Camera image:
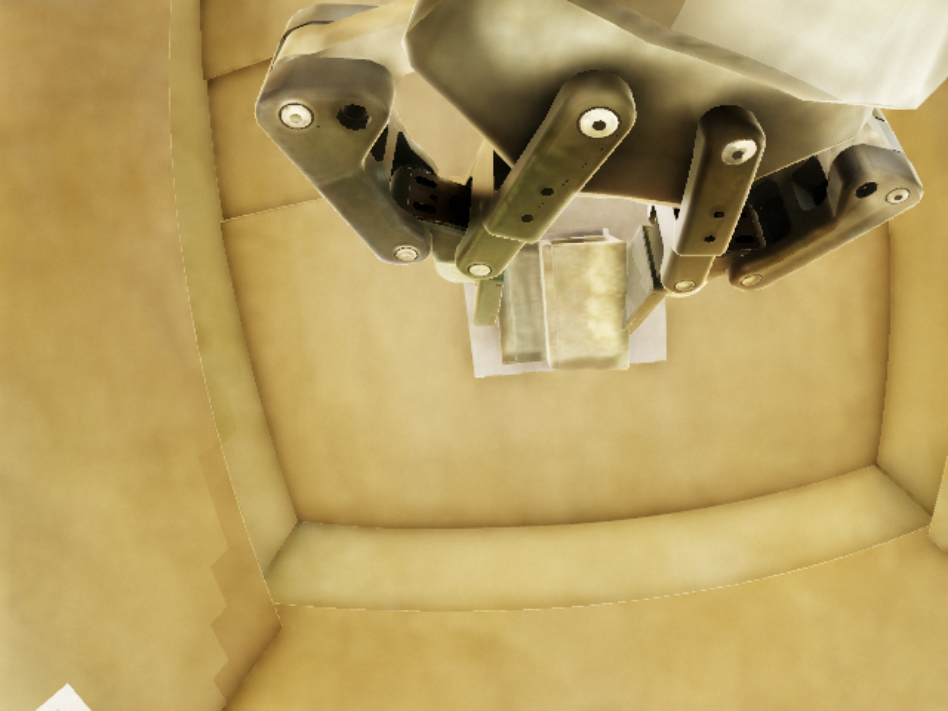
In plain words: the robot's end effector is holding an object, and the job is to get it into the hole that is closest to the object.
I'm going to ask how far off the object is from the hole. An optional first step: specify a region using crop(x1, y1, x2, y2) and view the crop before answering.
crop(400, 210, 640, 450)
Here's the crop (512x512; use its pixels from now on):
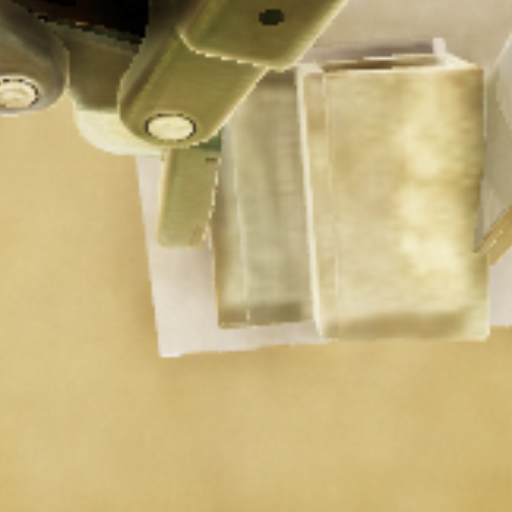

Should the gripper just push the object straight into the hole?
Not yet. Swing the object's rear end 5 deg left and 4 deg toward the top of the picture, pivoting on its leading end. Shift the object 2.1 mm right and 0.9 mm toward the top of the picture. Then push it straight in.

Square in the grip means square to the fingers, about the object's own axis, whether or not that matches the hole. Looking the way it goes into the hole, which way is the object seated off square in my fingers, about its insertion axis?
Counterclockwise

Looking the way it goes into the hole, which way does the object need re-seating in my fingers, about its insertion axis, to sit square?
Clockwise
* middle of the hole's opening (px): (336, 167)
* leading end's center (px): (331, 190)
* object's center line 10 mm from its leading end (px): (342, 205)
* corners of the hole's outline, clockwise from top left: (204, 57), (444, 37), (459, 275), (230, 295)
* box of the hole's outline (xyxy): [204, 37, 459, 295]
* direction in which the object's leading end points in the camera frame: [0.00, -0.35, 0.94]
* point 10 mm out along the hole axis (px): (340, 176)
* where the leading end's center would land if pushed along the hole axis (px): (324, 172)
